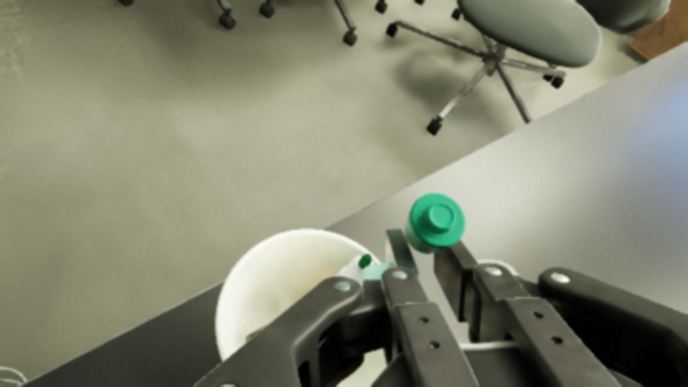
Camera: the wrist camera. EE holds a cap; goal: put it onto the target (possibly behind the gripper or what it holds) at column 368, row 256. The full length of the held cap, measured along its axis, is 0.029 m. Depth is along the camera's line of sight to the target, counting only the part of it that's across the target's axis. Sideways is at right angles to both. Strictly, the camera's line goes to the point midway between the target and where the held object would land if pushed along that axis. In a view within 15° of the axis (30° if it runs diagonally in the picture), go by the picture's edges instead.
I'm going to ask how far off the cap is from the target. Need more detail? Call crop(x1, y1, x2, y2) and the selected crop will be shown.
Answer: crop(350, 170, 510, 330)
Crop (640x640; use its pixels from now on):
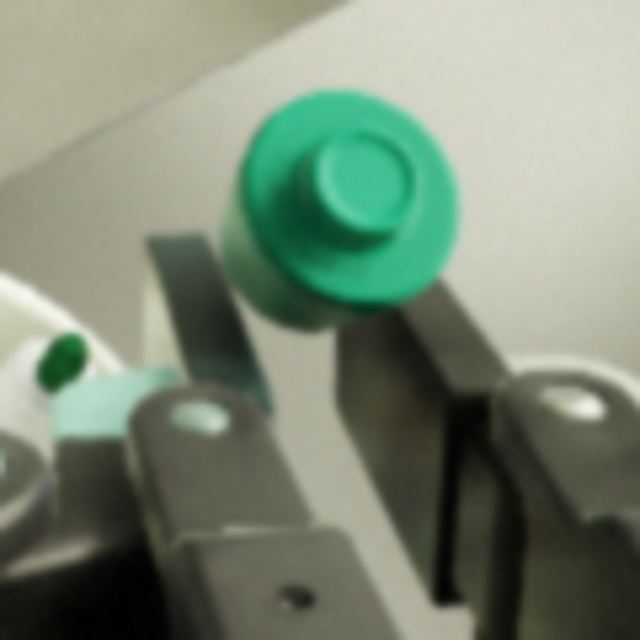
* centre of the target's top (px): (76, 344)
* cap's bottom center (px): (299, 249)
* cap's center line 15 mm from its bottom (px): (331, 211)
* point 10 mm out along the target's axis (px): (105, 302)
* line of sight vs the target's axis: 32.4°
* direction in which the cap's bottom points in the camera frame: [0.00, 0.32, 0.95]
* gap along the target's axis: 28.6 mm
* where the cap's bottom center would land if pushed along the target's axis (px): (193, 375)
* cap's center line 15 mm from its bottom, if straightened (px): (368, 168)
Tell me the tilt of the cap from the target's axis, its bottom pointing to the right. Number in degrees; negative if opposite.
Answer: 1.6
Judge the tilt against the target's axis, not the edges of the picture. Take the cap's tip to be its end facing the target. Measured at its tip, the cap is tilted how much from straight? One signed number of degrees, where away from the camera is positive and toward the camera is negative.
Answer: +22.7°
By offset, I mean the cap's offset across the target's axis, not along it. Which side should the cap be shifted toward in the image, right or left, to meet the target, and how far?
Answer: Left, 12.2 mm
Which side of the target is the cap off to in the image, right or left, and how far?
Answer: Right, 12.2 mm
